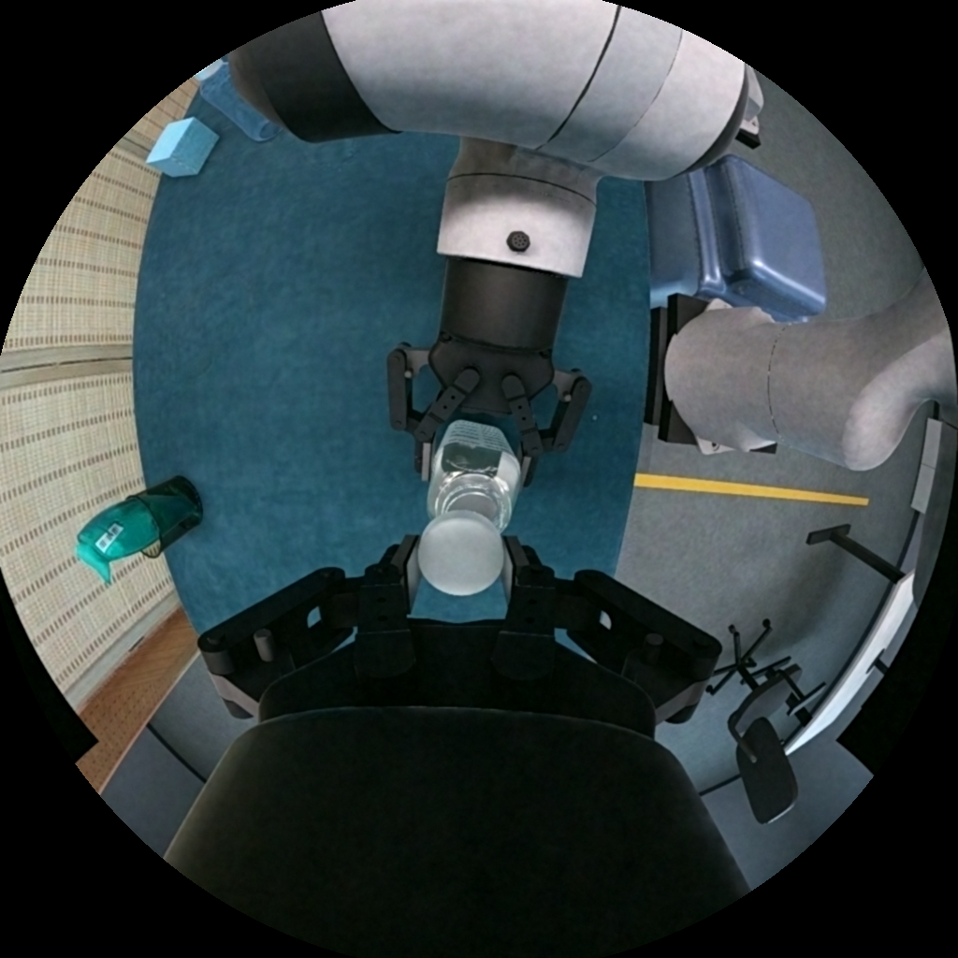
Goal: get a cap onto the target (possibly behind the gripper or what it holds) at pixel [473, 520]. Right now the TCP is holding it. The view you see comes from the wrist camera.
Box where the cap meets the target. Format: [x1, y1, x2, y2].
[400, 480, 550, 630]
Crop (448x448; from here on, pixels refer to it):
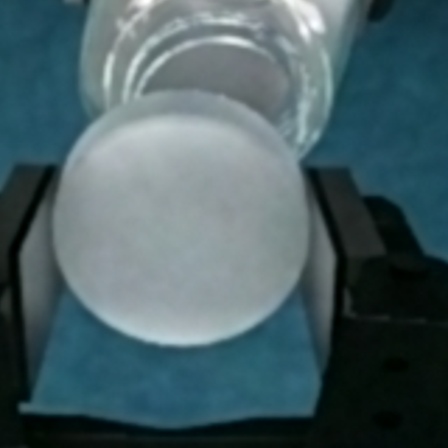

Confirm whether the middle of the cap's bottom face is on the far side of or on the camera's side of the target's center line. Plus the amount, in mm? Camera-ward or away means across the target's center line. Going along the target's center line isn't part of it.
2.6 mm to the far side

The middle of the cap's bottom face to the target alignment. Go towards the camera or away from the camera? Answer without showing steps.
towards

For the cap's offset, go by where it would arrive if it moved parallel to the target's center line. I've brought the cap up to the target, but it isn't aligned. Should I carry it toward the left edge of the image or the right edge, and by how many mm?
The right edge, 6.1 mm

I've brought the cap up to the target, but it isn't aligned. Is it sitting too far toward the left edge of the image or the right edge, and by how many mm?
The left edge, 6.1 mm

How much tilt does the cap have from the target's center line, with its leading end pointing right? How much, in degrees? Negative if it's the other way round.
0

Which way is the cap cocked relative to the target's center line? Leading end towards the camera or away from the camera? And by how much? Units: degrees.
5 deg away

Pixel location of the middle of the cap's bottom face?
[182, 206]

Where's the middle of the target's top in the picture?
[218, 120]

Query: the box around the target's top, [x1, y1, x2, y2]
[130, 37, 307, 198]

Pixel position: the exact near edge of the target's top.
[219, 35]

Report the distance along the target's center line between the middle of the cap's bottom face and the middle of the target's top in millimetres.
27.6 mm

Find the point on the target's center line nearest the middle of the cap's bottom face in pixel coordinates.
[220, 192]

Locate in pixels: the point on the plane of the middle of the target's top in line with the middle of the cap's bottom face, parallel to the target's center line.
[185, 133]
